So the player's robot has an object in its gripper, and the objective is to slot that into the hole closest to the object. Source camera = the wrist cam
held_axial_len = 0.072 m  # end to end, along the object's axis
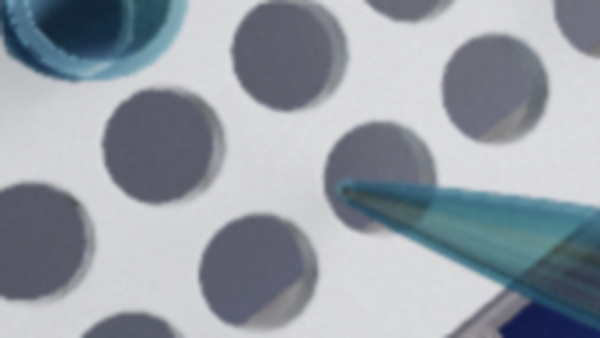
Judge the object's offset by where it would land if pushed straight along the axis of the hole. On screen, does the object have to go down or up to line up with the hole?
Up
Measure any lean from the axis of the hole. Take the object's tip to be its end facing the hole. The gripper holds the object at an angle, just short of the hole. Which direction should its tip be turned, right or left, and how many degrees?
Right, 10 degrees
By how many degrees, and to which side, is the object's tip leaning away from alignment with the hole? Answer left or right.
10 degrees, left
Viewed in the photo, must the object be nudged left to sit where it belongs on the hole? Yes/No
No
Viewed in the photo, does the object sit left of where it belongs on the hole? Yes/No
Yes
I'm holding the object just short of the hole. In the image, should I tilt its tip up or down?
Down
